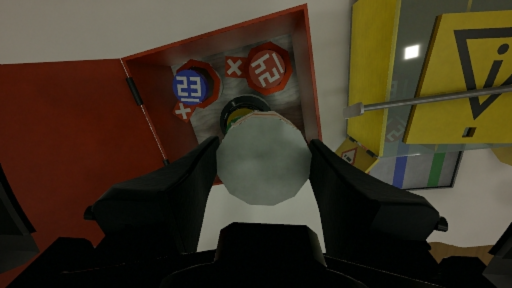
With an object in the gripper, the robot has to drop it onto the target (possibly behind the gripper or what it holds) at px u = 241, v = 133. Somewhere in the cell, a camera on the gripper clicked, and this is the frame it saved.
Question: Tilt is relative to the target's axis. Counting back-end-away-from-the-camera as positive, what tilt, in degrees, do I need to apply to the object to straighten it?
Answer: 5 degrees
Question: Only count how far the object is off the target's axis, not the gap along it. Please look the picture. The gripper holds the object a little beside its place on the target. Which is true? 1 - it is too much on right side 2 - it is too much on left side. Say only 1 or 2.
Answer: 1
